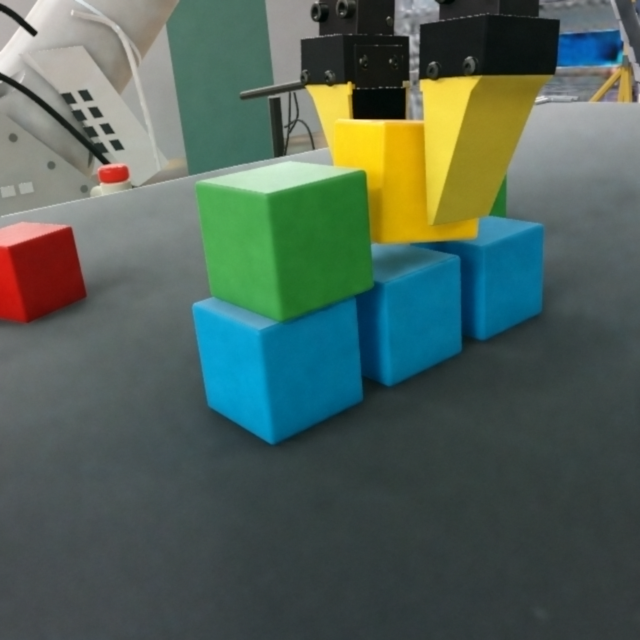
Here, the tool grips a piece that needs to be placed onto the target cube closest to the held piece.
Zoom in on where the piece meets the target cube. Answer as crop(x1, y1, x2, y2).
crop(240, 80, 540, 380)
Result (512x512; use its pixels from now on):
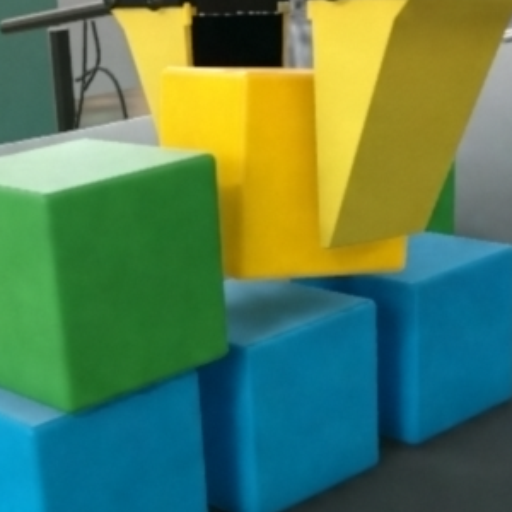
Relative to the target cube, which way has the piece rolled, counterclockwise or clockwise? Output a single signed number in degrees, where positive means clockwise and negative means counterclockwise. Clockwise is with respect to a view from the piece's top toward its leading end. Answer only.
17.1
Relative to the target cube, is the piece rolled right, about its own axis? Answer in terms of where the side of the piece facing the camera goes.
No
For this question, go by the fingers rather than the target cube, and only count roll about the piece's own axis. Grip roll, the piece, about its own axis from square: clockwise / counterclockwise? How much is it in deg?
15.7 deg clockwise
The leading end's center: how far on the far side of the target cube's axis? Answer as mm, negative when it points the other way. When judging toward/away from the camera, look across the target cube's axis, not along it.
0
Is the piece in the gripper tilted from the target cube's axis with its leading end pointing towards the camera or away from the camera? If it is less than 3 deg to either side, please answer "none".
Towards
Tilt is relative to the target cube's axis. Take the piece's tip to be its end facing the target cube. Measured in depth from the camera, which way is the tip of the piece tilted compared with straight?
Toward the camera
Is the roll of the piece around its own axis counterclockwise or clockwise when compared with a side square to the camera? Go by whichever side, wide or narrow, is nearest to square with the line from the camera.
Counterclockwise
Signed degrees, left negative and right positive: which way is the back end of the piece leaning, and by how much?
+5.6°
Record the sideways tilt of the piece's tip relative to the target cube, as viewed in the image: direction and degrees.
Left, 5.6°
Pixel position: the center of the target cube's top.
[247, 306]
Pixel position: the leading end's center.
[276, 260]
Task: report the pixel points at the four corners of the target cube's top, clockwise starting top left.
[119, 313], [249, 271], [379, 299], [246, 349]
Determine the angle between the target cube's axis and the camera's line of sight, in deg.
72.8
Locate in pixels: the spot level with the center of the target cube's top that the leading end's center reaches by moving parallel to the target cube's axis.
[278, 303]
